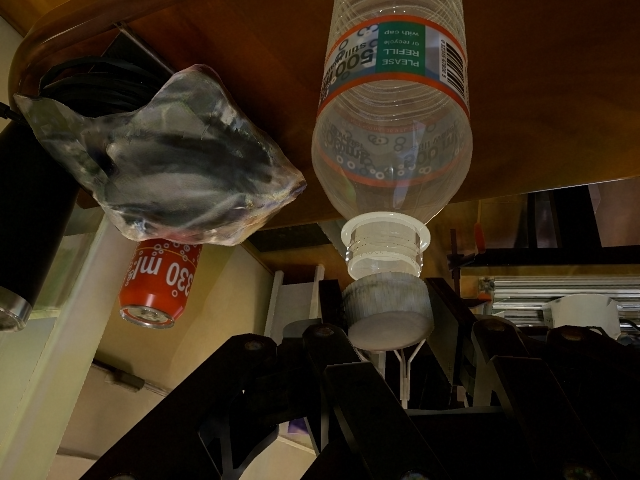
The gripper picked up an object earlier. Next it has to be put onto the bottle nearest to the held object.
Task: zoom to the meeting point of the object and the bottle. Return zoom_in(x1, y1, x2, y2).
zoom_in(310, 190, 450, 330)
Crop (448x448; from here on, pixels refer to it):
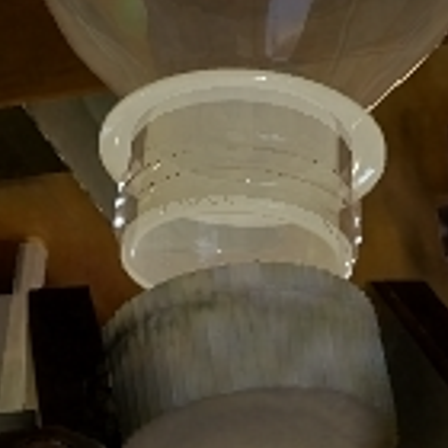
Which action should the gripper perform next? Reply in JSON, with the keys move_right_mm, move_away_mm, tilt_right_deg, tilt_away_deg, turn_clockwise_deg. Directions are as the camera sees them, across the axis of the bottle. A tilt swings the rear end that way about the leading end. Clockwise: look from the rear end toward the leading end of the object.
{"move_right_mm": -0.4, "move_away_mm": -5.4, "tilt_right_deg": -11, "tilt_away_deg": 6, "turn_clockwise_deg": 0}
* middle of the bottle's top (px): (234, 264)
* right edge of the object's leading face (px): (373, 322)
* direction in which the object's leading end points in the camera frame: [-0.07, -0.78, 0.62]
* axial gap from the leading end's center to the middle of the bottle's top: 6.0 mm
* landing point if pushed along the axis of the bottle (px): (237, 287)
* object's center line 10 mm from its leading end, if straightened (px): (230, 422)
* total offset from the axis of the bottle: 5.4 mm
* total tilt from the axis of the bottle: 13 degrees
